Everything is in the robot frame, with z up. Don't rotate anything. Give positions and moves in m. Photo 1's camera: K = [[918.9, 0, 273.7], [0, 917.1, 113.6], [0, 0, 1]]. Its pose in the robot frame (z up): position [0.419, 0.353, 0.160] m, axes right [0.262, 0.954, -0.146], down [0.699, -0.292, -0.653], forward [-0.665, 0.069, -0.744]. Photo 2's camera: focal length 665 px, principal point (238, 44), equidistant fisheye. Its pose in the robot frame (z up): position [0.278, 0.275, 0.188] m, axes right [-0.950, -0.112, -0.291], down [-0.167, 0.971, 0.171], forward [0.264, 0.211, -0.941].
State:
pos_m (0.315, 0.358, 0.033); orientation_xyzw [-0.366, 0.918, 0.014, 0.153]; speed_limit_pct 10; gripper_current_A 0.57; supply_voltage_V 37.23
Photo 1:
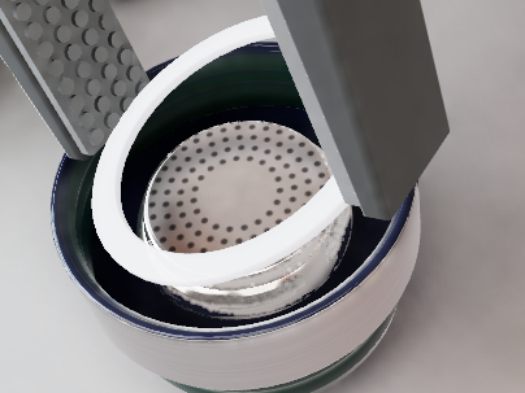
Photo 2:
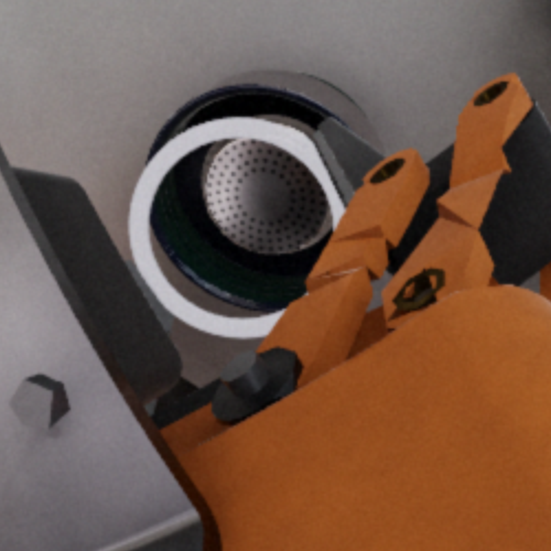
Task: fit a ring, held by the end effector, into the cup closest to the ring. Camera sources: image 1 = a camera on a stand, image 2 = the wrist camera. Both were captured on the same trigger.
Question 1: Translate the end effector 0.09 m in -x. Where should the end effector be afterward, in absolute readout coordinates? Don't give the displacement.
(0.225, 0.358, 0.033)

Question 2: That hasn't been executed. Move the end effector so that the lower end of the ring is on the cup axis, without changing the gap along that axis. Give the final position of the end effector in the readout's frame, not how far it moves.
(0.313, 0.355, 0.033)
